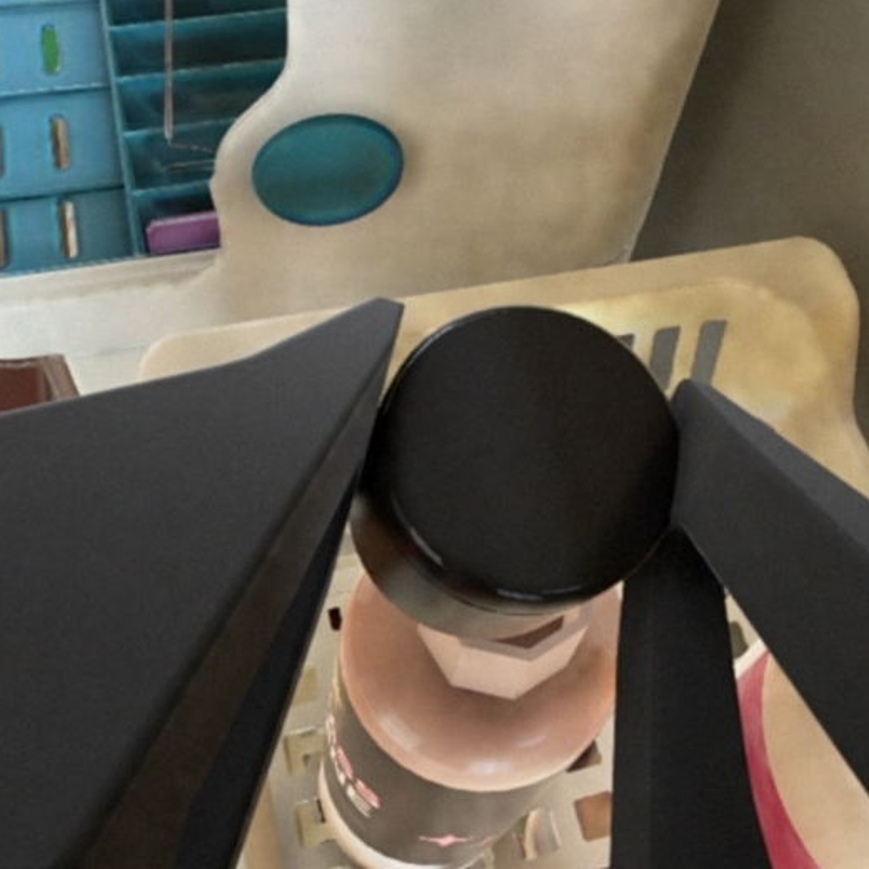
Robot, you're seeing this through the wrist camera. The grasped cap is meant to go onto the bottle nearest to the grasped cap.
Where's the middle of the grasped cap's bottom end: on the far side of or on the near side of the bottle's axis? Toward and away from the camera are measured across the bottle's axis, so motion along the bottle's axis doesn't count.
near side

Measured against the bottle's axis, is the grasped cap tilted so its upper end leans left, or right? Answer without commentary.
right

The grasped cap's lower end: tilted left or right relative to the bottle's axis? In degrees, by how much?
7° left

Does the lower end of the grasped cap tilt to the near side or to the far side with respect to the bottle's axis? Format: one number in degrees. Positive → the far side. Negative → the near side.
9

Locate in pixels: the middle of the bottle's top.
(513, 573)

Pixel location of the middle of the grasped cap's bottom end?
(482, 502)

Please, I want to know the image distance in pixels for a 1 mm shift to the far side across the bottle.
7.7

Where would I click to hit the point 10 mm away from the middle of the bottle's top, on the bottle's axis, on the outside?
(524, 541)

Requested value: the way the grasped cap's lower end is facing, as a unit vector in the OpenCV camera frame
[-0.23, 0.38, 0.90]

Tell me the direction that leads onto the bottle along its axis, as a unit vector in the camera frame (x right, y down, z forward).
[-0.15, 0.55, 0.82]

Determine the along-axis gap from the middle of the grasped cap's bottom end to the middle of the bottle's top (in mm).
26.6

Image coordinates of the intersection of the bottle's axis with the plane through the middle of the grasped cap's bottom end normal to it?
(547, 475)

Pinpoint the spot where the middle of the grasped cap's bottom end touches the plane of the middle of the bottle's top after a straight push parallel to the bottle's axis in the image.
(459, 598)

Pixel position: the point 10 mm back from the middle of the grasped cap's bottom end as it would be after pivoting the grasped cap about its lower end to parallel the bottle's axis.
(494, 455)
